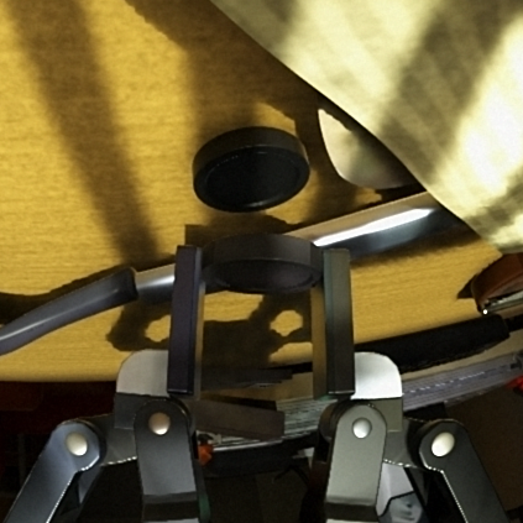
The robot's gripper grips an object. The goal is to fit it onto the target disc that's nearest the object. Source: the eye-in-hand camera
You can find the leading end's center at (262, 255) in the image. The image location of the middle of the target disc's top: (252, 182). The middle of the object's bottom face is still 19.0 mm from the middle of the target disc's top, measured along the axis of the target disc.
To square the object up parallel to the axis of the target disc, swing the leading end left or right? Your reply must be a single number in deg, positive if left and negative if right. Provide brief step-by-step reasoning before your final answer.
Leading end at (262, 255)
10 mm back along its center line: (262, 292)
If it were straight, that would be at (268, 290)
The difference has a component of 7.0 px left
At about 3.99 px/mm, that's 7.0 / 3.99 = 1.8 mm
Its rear end leans asin(1.8 / 10) = 10° that way, so its leading end points right
=> +10
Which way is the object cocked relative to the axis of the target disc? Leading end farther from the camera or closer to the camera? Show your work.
Leading end at (262, 255)
10 mm back along its center line: (262, 292)
If it were straight, that would be at (268, 290)
The difference has a component of 1.2 px farther from the camera
At about 1.37 px/mm, that's 1.2 / 1.37 = 0.9 mm
Its rear end leans asin(0.9 / 10) = 5° that way, so its leading end points closer to the camera
=> closer
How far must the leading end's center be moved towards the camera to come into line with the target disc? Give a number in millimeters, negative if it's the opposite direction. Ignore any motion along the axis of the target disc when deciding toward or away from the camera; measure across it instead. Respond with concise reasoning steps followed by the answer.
Leading end at (262, 255), target disc at (252, 182)
Gap along the axis ≈ 19.0 mm
Pushed straight on, it lands at (252, 194)
Its miss has a component of 11.5 px farther from the camera
Scale that way ≈ 1.96 px/mm
Offset = 11.5 / 1.96 = 5.9 mm
=> +5.9
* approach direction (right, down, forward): [-0.16, -0.78, 0.60]
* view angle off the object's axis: 71 degrees
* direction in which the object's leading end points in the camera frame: [0.01, -0.85, 0.53]
